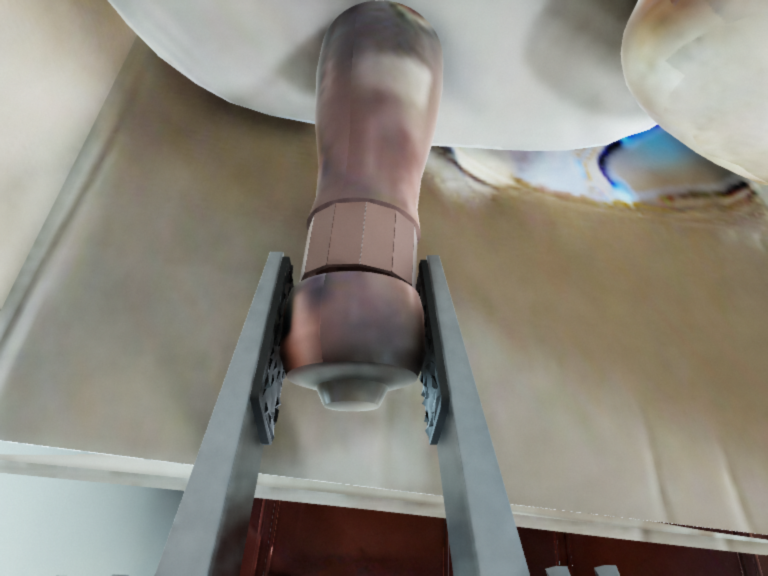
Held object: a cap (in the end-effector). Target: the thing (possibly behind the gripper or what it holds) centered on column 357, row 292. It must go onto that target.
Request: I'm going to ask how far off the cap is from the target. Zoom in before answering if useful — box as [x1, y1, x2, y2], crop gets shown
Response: [250, 230, 460, 440]
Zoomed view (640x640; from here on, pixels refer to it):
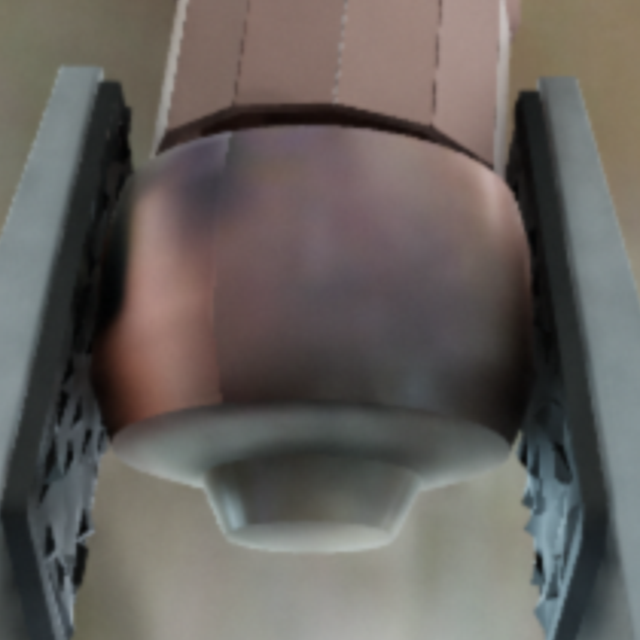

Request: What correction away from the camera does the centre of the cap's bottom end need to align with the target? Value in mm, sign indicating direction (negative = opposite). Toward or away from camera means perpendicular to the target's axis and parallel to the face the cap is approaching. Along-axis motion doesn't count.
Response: 0

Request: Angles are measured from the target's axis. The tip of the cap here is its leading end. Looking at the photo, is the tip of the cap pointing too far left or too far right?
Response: It's pointing too far left.

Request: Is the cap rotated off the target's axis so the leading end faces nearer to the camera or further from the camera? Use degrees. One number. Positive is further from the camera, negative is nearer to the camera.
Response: 0

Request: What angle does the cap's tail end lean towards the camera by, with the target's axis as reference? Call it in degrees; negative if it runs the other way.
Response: 0
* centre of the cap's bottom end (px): (320,217)
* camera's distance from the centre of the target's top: 12.7 cm
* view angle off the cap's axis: 66 degrees
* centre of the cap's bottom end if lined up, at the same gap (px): (325,216)
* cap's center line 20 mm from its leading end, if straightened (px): (298,418)
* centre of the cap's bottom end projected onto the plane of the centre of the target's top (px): (322,191)
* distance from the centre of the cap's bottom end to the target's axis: 1 mm
